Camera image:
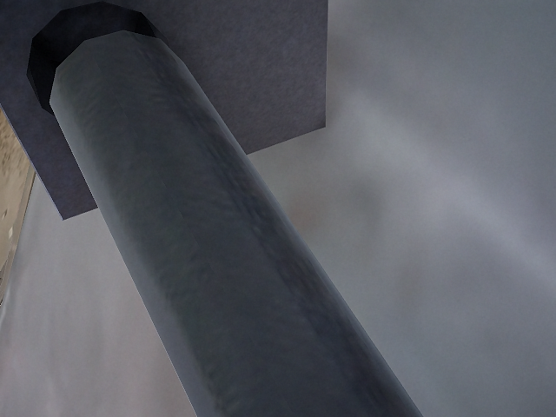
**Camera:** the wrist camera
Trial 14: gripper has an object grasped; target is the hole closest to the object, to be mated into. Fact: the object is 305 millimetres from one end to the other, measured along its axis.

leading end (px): (122, 95)
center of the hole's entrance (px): (104, 73)
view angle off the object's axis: 41.6°
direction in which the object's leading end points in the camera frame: [-0.48, -0.70, 0.53]
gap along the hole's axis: 1.1 cm
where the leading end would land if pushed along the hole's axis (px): (112, 71)
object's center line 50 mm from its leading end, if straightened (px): (187, 245)
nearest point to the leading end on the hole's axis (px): (115, 98)
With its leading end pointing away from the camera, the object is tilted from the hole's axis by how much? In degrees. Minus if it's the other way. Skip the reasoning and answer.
-2.4
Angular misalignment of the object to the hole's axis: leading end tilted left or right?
left
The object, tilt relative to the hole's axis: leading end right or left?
left
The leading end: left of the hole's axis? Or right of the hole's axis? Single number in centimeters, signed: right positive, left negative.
0.2
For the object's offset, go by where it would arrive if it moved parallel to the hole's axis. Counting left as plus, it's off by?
-2 mm
